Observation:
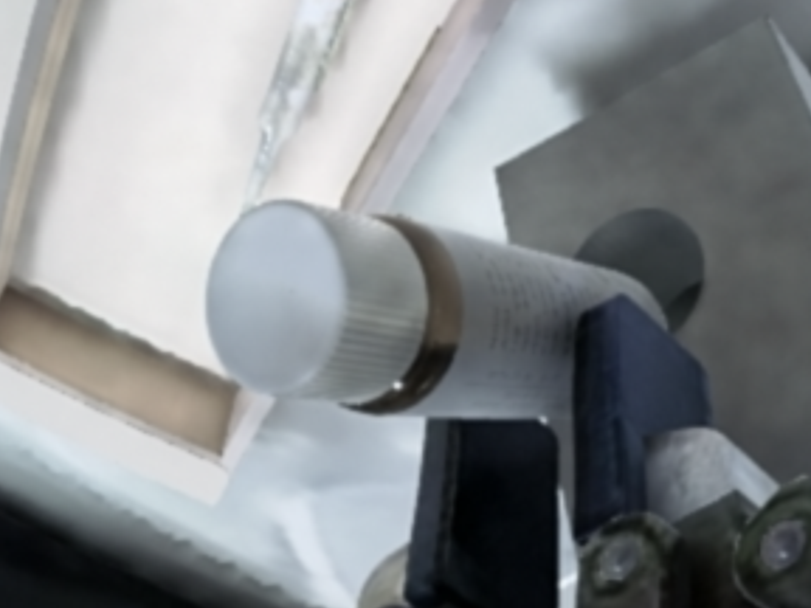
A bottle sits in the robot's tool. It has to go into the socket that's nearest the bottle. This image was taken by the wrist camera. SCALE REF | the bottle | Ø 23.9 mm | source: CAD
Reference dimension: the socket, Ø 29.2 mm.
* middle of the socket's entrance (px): (631, 281)
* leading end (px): (605, 344)
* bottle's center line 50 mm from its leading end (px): (420, 320)
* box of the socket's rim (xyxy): [563, 208, 704, 357]
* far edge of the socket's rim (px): (579, 247)
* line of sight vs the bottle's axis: 27°
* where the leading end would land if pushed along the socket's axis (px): (653, 373)
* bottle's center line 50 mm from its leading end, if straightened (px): (412, 222)
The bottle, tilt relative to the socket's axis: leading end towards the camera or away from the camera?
away
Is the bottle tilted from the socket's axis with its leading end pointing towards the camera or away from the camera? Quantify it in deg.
away, 11°
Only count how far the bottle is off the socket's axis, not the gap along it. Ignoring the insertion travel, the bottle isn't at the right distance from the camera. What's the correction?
Move it farther from the camera.
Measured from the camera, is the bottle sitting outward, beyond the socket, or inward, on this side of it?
Inward
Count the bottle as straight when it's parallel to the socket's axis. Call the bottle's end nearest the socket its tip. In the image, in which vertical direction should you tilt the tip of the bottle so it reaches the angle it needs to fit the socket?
Down
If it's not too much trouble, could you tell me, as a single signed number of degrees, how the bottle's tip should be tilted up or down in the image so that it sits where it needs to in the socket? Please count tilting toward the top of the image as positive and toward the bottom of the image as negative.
-11°
